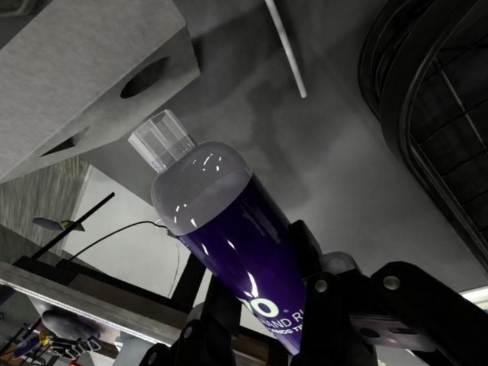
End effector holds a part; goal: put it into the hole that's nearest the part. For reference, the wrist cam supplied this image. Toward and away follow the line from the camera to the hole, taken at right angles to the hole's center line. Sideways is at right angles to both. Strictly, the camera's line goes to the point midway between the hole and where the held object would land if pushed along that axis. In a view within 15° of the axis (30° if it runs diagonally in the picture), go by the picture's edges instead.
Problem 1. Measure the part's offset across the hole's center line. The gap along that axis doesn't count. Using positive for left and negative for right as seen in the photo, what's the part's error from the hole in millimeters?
+11.3 mm
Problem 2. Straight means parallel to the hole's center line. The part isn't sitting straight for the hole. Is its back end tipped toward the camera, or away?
Toward
